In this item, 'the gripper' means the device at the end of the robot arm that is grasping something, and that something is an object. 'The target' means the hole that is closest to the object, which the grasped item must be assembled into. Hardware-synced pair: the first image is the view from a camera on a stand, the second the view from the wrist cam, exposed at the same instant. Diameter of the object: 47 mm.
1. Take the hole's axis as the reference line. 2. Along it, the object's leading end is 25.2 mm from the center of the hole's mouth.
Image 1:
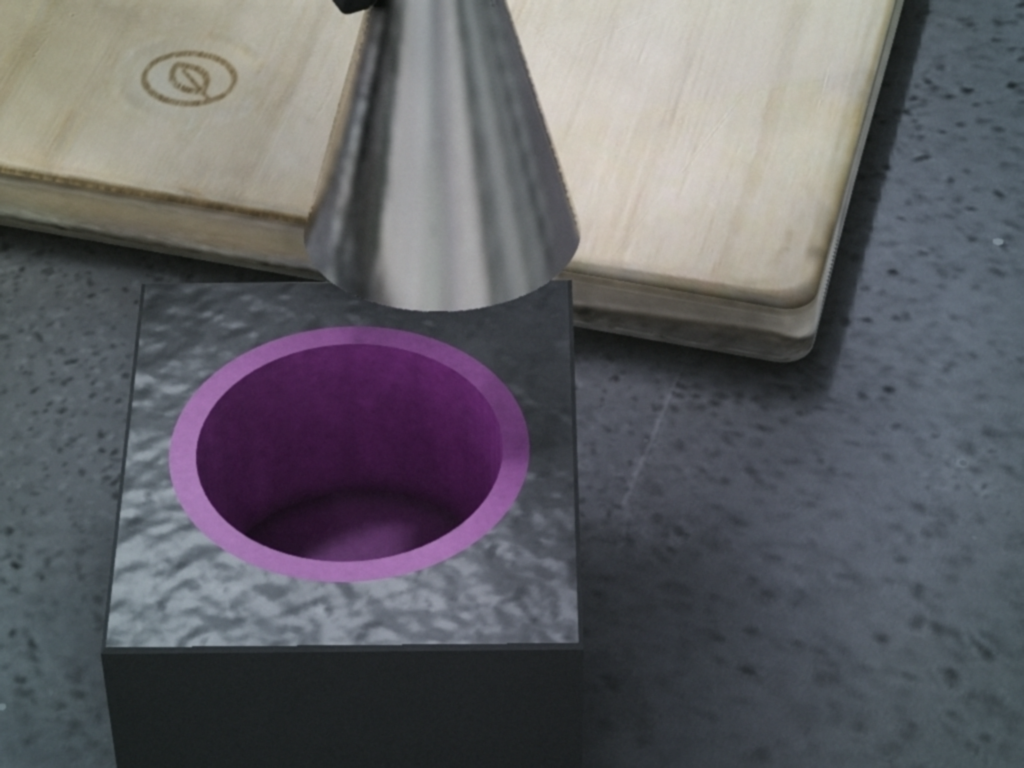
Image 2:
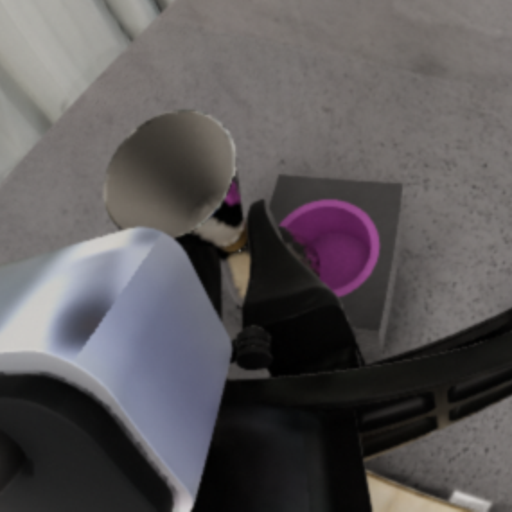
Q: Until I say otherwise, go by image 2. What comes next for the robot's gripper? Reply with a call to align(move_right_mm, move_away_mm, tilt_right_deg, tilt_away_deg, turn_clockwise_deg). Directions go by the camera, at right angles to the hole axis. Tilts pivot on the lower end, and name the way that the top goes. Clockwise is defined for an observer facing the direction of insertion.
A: align(28.8, 11.3, 4, 6, 0)
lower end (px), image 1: (442, 232)
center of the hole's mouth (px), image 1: (349, 449)
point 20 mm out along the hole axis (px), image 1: (344, 363)
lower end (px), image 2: (272, 271)
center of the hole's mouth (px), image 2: (323, 247)
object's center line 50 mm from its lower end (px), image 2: (239, 241)
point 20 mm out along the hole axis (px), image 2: (318, 232)
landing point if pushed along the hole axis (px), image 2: (283, 287)
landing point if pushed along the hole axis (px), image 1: (445, 340)
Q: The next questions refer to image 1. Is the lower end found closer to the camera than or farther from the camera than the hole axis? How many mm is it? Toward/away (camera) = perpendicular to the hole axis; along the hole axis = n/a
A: farther, 25.7 mm
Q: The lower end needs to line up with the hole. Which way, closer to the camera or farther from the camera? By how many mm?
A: closer, 25.7 mm
